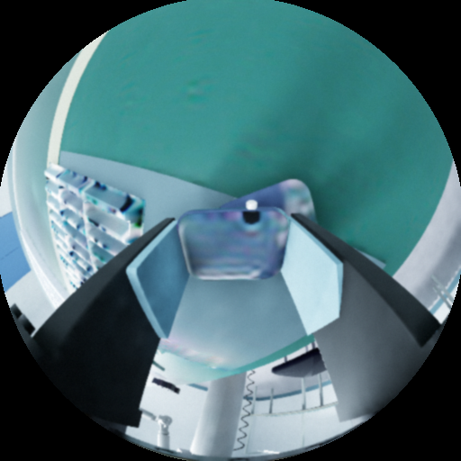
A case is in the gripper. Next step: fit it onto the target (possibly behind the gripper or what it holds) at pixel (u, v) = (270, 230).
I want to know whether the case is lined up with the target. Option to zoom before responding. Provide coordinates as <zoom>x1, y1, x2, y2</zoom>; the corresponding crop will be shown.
<zoom>90, 120, 370, 400</zoom>
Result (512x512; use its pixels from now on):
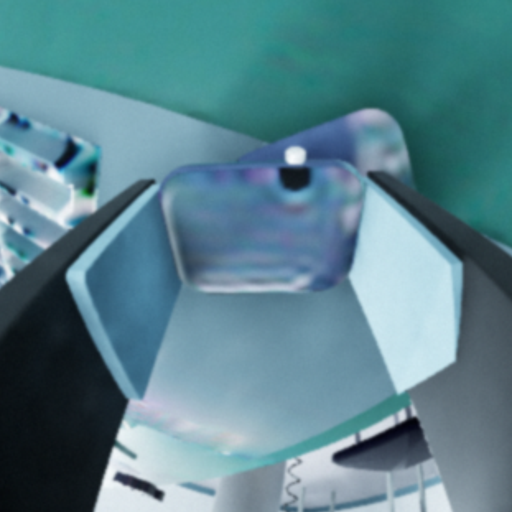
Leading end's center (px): (262, 222)
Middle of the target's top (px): (329, 201)
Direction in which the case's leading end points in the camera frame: [0.00, -0.49, 0.87]
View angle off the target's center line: 24°
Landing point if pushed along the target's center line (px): (267, 207)
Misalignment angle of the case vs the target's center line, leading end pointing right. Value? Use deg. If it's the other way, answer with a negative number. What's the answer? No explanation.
-9
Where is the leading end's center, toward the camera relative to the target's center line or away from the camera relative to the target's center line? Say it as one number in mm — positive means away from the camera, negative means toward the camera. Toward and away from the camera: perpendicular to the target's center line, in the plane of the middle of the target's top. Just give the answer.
3
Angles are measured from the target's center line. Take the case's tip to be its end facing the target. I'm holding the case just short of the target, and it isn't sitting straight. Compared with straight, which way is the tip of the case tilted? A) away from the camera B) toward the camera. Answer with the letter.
B
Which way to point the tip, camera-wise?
Away from the camera.
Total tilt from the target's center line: 11°
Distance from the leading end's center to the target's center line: 16 mm
